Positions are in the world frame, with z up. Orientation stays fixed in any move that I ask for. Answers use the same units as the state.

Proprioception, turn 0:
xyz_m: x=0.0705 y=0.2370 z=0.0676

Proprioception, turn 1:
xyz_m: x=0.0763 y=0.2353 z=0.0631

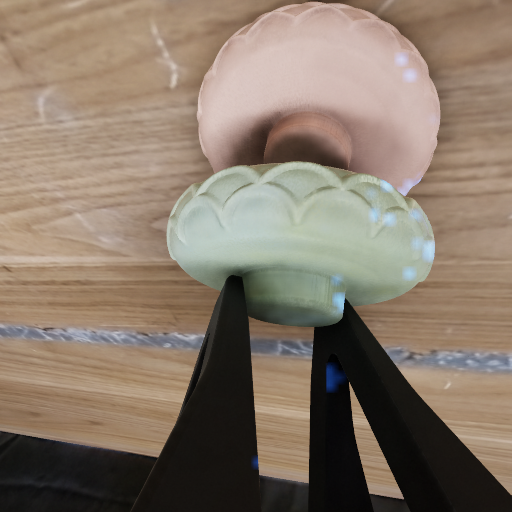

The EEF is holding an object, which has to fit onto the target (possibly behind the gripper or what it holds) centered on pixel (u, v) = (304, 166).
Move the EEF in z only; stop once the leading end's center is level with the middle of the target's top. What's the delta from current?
x=0.0000 y=0.0000 z=-0.0215

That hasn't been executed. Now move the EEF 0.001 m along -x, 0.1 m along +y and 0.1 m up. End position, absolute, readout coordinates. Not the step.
x=0.0753 y=0.3353 z=0.1631

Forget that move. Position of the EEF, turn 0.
x=0.0705 y=0.2370 z=0.0676
